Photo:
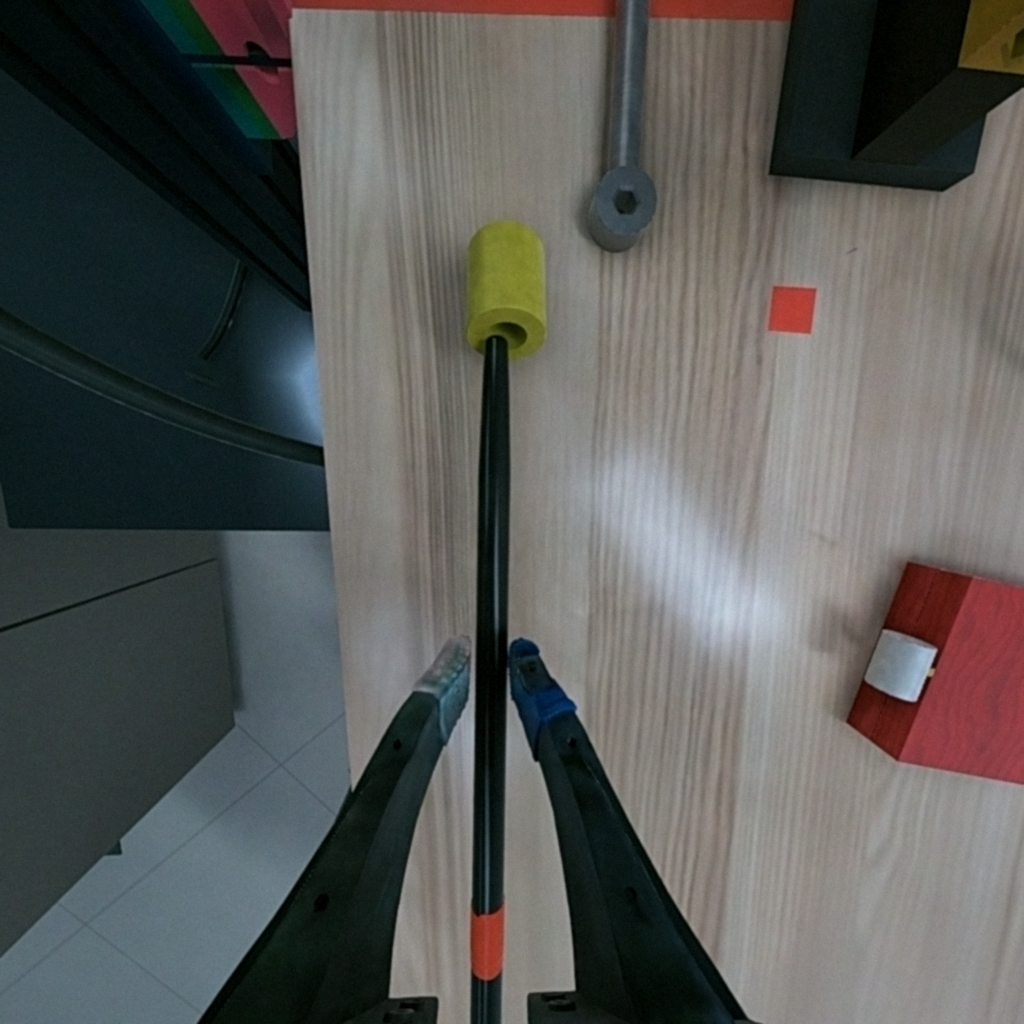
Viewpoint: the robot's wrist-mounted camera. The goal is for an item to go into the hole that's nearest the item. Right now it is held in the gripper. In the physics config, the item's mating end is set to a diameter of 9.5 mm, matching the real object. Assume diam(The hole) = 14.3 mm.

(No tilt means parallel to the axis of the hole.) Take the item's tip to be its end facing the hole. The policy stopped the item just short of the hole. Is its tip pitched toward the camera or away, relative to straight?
Its tip is pitched toward the camera.
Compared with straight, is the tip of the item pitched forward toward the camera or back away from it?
The tip is pitched forward toward the camera.
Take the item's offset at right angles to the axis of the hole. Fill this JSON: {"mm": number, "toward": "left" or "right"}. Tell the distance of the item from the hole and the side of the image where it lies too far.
{"mm": 3.2, "toward": "left"}
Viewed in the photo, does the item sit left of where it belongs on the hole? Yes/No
Yes
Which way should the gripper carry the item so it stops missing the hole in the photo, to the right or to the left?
It should carry it to the right.
